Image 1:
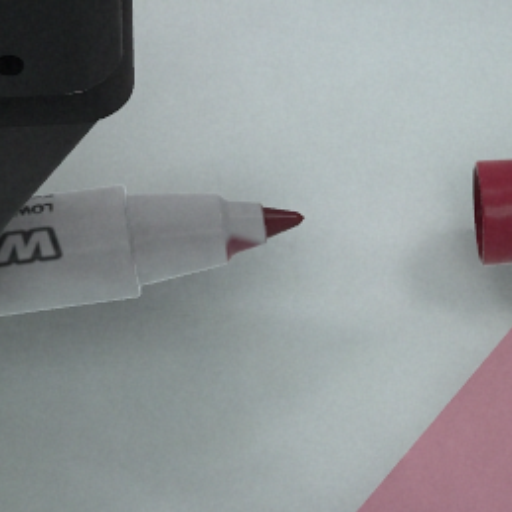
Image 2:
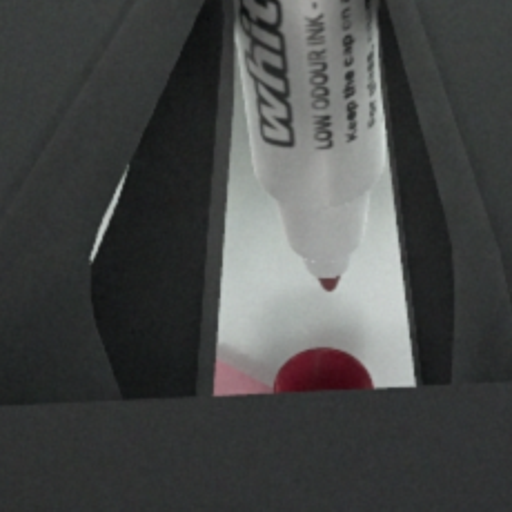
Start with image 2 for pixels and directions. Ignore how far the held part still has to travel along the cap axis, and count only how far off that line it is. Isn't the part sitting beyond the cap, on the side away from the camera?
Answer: No

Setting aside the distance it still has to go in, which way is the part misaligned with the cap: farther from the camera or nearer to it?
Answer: Nearer

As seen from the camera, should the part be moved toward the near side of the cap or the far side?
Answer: far

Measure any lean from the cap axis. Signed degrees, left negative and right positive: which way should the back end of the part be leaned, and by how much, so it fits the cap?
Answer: +6°
